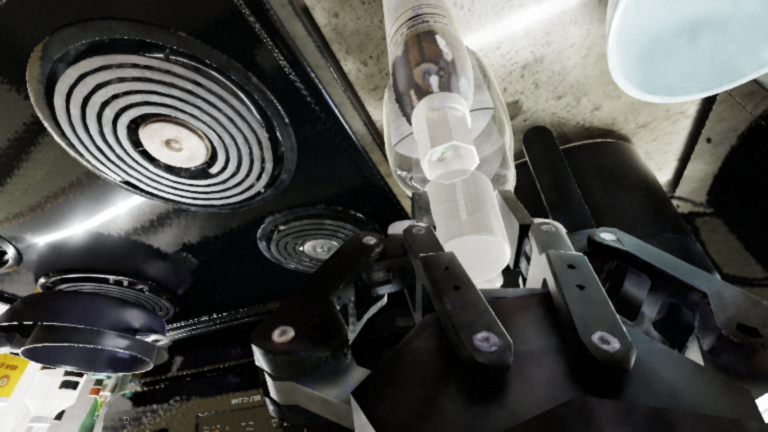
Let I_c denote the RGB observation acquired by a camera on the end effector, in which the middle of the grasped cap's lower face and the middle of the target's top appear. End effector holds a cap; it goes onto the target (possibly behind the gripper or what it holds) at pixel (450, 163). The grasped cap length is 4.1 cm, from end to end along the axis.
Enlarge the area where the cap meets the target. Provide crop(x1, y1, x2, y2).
crop(350, 120, 550, 320)
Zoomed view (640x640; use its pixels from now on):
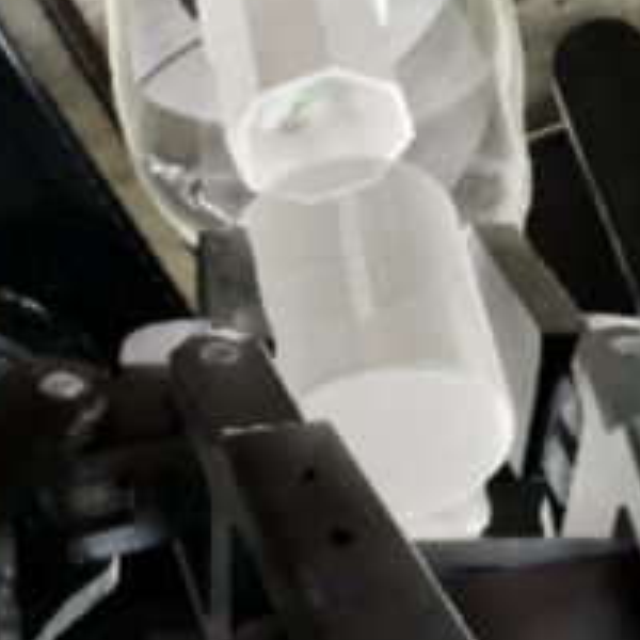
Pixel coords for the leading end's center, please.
(342, 247)
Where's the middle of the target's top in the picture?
(320, 139)
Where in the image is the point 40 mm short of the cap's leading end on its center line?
(386, 445)
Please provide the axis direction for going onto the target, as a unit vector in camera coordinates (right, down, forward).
[-0.05, -0.80, 0.60]
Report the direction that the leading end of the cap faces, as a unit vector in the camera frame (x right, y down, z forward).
[0.01, -0.70, 0.72]
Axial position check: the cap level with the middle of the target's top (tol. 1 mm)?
No
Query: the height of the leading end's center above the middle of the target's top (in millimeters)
14.8 mm
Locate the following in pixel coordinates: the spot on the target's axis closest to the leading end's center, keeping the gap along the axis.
(336, 208)
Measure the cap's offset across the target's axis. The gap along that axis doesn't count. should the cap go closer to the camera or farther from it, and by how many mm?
closer to the camera, 9.5 mm
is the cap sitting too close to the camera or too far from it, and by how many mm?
too far from the camera, 9.5 mm
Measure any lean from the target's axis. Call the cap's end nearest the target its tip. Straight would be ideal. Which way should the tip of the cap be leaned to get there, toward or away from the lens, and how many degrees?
Toward the lens, 9°
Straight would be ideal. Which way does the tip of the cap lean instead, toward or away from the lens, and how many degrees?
Away from the lens, 9°
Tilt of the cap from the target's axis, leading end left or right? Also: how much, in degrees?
0°
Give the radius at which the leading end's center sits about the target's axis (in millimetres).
9.5 mm
